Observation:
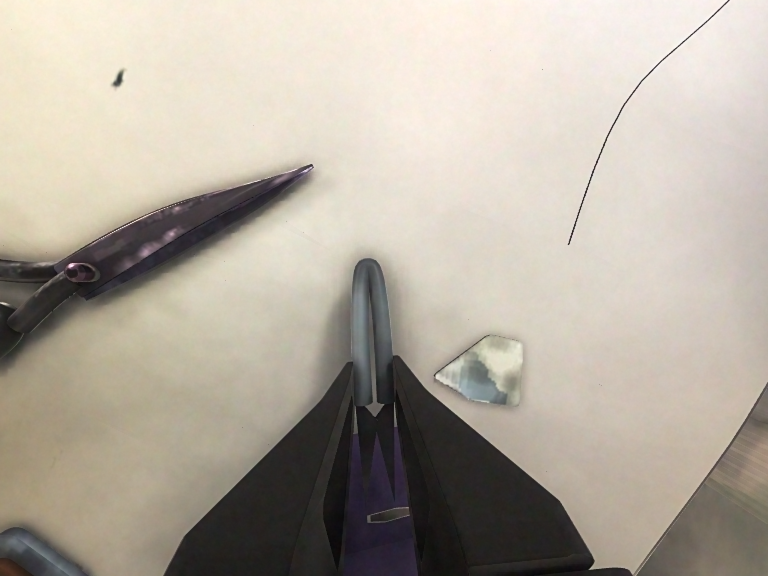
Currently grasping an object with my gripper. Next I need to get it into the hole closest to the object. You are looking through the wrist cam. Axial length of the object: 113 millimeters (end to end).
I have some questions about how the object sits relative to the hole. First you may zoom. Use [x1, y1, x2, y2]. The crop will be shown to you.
[290, 396, 470, 576]
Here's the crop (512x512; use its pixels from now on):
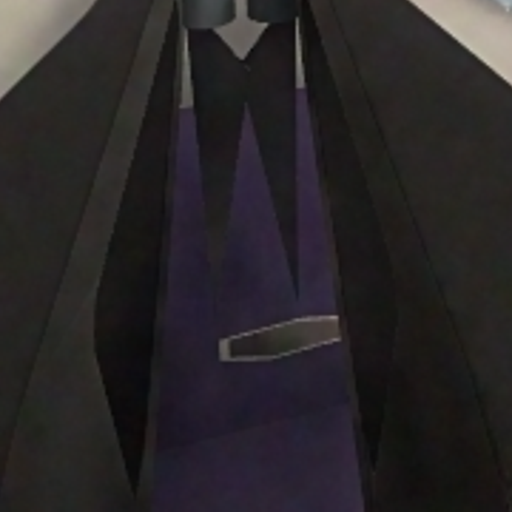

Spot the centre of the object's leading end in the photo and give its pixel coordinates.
(256, 308)

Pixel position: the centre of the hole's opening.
(286, 338)

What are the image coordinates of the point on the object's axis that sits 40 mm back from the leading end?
(242, 29)

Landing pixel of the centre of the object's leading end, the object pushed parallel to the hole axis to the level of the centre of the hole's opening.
(257, 323)

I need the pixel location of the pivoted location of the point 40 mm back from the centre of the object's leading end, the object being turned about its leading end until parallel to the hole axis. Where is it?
(242, 65)

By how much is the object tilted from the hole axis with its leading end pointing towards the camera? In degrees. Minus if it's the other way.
16

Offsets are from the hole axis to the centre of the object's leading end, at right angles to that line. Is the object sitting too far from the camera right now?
Yes
